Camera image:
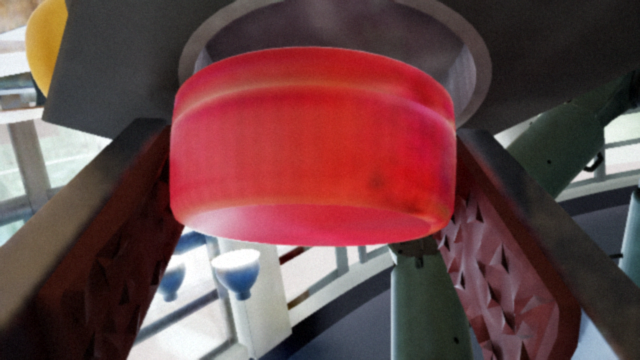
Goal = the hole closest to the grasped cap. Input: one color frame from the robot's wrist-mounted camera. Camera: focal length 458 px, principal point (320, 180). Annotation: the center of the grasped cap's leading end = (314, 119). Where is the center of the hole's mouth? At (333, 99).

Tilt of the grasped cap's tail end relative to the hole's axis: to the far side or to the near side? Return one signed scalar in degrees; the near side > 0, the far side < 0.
-7.7

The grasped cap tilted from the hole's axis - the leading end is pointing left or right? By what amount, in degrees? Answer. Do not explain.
right, 0.4°

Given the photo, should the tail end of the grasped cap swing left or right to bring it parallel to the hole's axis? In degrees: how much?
right, 0.4°
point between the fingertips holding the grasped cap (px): (311, 174)
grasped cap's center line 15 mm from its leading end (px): (312, 215)
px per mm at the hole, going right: 6.4
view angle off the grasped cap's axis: 66.6°
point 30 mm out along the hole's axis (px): (333, 293)
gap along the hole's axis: 4 mm
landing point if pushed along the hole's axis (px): (314, 99)
